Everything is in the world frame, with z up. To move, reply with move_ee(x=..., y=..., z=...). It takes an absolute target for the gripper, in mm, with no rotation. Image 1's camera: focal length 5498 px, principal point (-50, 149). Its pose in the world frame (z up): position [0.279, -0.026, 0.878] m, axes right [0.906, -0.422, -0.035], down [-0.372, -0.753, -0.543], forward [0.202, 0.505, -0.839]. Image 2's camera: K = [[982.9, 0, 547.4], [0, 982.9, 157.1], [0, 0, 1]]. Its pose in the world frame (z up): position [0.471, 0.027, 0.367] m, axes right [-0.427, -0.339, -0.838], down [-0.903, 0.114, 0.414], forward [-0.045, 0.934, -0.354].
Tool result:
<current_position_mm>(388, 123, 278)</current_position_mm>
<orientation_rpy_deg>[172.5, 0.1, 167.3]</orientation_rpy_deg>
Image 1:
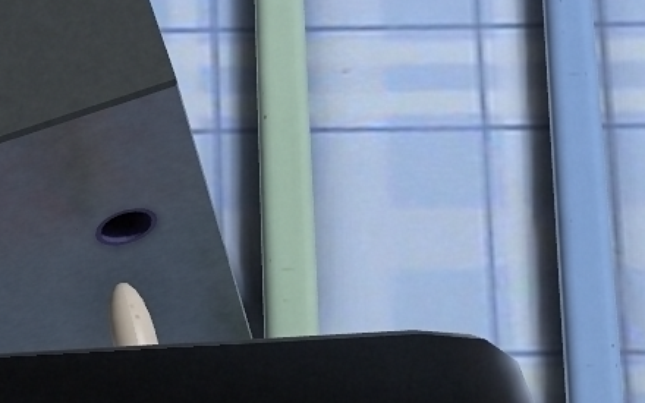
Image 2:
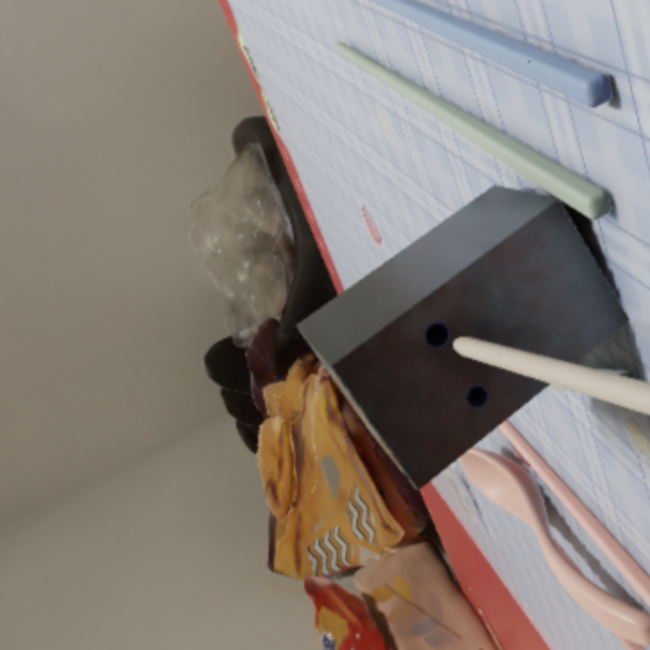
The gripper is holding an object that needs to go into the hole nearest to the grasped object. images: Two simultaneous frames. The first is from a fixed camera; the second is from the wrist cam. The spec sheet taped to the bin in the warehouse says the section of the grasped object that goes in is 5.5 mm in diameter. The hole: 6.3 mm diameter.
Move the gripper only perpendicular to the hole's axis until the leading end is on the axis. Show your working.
Now at (388, 123, 278)
Move by (2, 0, 2)
x: 388 + 2 = 390
y: 123 + 0 = 123
z: 278 + 2 = 280
Answer: move_ee(x=390, y=123, z=280)
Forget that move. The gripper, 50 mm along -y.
move_ee(x=388, y=73, z=278)
